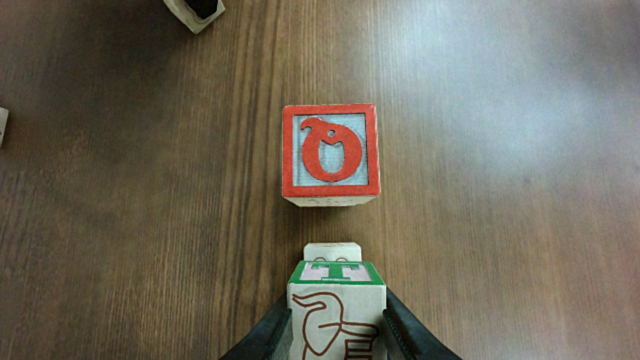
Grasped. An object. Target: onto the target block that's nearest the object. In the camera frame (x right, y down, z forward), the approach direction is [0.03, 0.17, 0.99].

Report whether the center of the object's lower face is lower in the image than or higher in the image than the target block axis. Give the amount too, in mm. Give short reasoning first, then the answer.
Leading end at (335, 298), target block at (333, 277)
Gap along the axis ≈ 25.5 mm
Pushed straight on, it lands at (333, 283)
Its miss has a component of 5.9 px down in the image
Scale that way ≈ 2.07 px/mm
Offset = 5.9 / 2.07 = 2.9 mm
So: lower, 2.9 mm
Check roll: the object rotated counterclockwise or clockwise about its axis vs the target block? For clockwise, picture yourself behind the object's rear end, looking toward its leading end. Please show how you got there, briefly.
Across its leading end, its midline runs from (299, 297) to (371, 299)
Matched to the target block, that would run from (299, 298) to (371, 297)
So it's rolled about 2° clockwise
So: clockwise
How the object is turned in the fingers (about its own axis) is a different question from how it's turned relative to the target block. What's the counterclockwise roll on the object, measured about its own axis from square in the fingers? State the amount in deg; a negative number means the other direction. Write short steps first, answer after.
Across its leading end, its midline runs from (299, 297) to (371, 299)
Square in the fingers, that would run from (299, 298) to (371, 297)
So it's rolled about 2° clockwise
So: -2
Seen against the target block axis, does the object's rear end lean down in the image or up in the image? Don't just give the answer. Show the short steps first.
Leading end at (335, 298)
20 mm back along its center line: (335, 321)
If it were straight, that would be at (336, 316)
The difference has a component of 5.2 px down in the image
At about 3.28 px/mm, that's 5.2 / 3.28 = 1.6 mm
Its rear end leans asin(1.6 / 20) = 5° that way, so its leading end points up in the image
So: down
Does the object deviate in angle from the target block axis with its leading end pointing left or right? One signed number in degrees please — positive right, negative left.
1
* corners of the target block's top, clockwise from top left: (302, 248), (361, 246), (364, 308), (303, 309)
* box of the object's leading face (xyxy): [298, 259, 372, 337]
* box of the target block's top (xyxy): [302, 246, 364, 309]
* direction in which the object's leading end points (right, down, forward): [0.05, 0.09, 0.99]
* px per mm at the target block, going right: 2.0
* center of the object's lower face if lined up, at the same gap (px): (334, 290)
